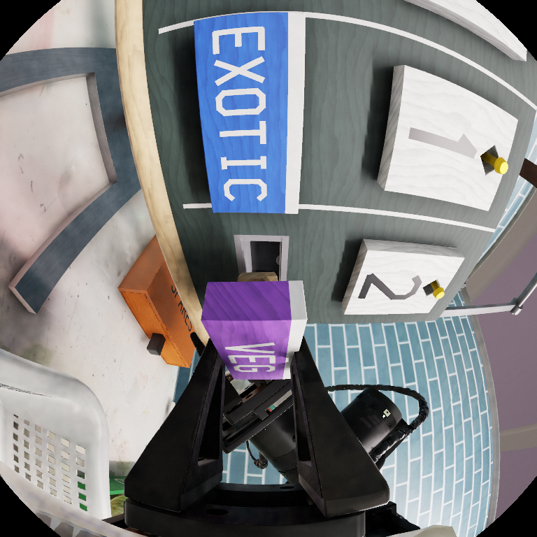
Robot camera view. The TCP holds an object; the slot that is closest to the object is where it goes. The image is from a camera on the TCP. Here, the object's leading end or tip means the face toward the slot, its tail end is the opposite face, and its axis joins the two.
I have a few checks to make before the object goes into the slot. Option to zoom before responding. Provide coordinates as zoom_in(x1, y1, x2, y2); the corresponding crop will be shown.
zoom_in(180, 210, 360, 390)
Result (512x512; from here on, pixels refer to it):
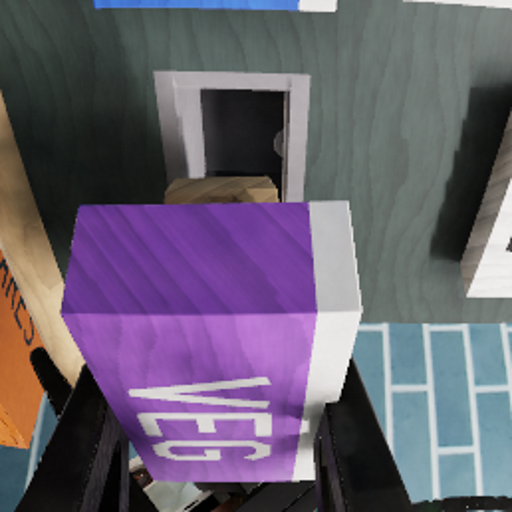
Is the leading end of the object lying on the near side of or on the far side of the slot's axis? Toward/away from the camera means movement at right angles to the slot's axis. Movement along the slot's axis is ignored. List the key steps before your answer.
Leading end at (227, 241), slot at (234, 173)
Gap along the axis ≈ 16.2 mm
Pushed straight in, it lands at (234, 180)
Its miss has a component of 6.6 px to the far side
Scale that way ≈ 3.53 px/mm
Offset = 6.6 / 3.53 = 1.9 mm
Answer: far side
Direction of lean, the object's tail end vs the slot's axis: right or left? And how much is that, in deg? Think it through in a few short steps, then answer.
Leading end at (227, 241)
30 mm back along its center line: (225, 391)
If it were straight, that would be at (210, 383)
The difference has a component of 15.7 px right
At about 6.25 px/mm, that's 15.7 / 6.25 = 2.5 mm
Its tail end leans asin(2.5 / 30) = 5° that way, so its leading end points left
Answer: right, 5°
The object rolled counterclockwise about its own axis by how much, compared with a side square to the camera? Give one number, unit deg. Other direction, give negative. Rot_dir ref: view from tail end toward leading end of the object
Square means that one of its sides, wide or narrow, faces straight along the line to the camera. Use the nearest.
3
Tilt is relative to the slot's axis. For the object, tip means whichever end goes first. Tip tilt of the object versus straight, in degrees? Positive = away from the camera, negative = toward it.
-5°
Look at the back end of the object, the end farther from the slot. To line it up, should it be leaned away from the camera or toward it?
Toward it
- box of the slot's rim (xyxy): [176, 88, 288, 243]
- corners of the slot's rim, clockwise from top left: (176, 88), (288, 91), (282, 243), (192, 239)
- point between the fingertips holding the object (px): (223, 370)
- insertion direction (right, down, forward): [0.06, -0.68, 0.73]
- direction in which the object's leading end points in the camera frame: [-0.01, -0.75, 0.66]
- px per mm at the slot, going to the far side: 3.6
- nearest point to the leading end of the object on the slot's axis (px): (227, 234)
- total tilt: 7°
